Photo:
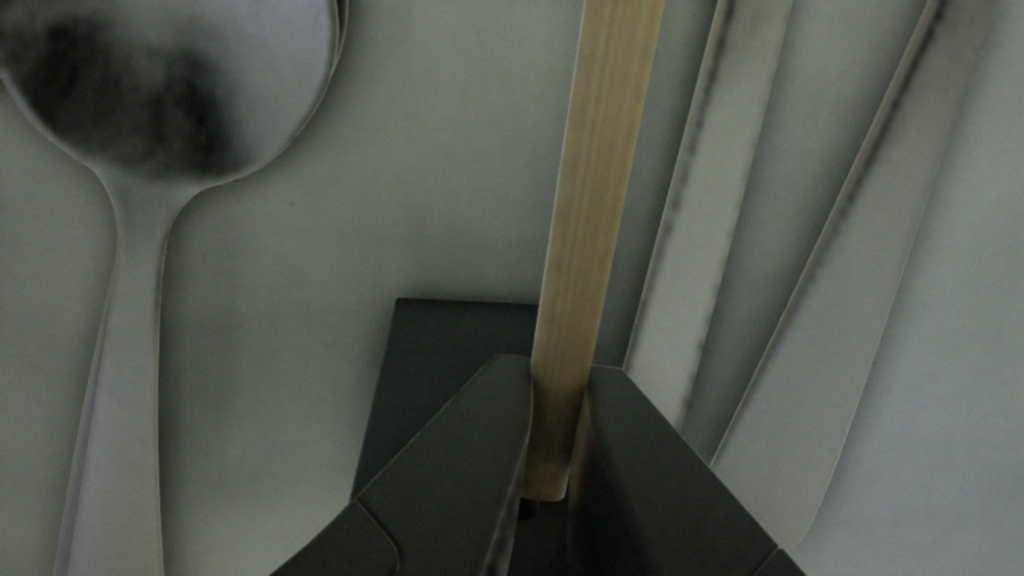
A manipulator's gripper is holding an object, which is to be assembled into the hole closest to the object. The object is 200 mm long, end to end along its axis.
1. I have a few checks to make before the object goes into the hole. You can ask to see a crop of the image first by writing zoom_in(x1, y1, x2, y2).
zoom_in(400, 296, 680, 576)
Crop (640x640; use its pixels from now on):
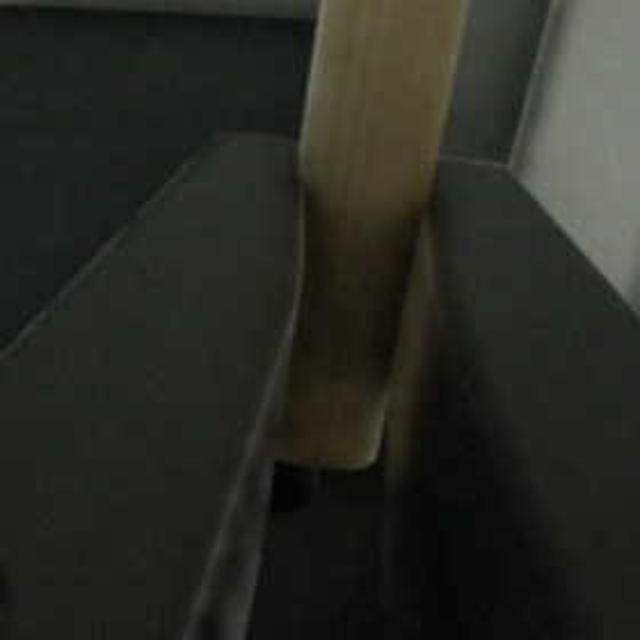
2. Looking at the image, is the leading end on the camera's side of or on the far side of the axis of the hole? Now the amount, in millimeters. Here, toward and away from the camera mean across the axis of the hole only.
0 mm
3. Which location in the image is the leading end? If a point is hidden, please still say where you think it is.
(319, 427)
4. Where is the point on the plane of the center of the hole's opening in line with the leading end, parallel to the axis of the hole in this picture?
(317, 457)
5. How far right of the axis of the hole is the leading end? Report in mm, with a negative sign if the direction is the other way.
4
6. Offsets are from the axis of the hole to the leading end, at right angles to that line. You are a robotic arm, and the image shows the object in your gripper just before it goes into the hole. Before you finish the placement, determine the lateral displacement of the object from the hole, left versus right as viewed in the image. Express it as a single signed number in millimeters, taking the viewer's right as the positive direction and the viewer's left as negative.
+4 mm
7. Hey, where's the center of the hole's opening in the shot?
(237, 451)
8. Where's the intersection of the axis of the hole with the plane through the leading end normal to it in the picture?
(238, 420)
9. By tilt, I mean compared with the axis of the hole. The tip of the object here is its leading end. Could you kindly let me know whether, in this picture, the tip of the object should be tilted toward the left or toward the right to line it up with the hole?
The tip should be tilted toward the right.
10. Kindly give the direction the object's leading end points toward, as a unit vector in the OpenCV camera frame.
[-0.09, 0.73, 0.68]
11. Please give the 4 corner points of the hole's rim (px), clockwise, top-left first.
(164, 389), (320, 397), (315, 516), (150, 507)
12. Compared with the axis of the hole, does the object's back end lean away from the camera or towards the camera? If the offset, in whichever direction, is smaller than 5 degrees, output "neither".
Towards
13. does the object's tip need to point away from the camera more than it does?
no
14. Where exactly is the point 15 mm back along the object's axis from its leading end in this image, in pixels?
(354, 223)
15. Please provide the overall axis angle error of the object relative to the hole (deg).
8
